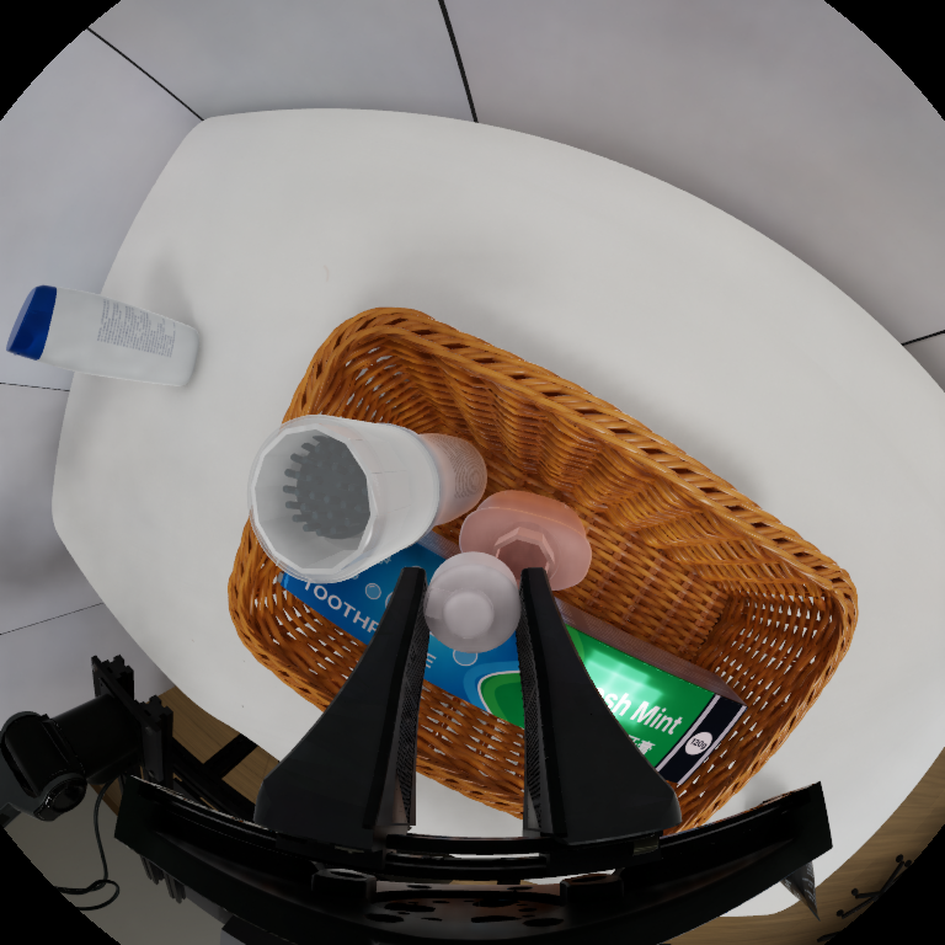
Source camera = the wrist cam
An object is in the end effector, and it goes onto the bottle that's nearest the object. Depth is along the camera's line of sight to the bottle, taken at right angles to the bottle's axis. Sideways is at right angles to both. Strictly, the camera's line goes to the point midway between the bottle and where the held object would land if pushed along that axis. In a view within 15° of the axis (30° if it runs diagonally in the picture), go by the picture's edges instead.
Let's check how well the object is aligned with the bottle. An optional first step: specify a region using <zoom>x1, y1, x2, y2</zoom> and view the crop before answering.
<zoom>360, 480, 610, 730</zoom>
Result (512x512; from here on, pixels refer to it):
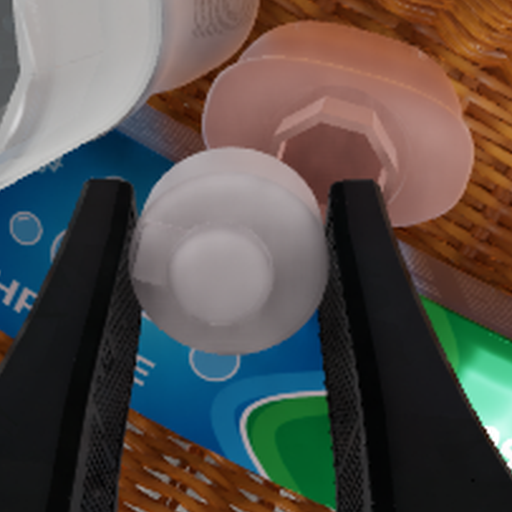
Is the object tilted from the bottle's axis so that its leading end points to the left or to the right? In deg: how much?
left, 8°
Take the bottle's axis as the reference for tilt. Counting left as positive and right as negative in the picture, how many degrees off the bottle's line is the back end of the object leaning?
-8°
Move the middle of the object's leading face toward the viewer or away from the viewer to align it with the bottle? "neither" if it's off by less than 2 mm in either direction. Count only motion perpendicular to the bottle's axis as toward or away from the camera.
toward
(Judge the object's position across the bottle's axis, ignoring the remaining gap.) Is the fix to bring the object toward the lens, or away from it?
Toward the lens, 10.4 mm.
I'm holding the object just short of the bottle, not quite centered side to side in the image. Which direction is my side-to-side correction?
Rightward.
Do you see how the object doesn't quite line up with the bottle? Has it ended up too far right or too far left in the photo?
It's ended up too far left.
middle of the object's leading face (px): (231, 231)
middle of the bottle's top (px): (328, 180)
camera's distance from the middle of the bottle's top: 12.2 cm
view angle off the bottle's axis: 16°
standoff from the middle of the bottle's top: 6.6 mm
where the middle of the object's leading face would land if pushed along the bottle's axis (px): (239, 217)
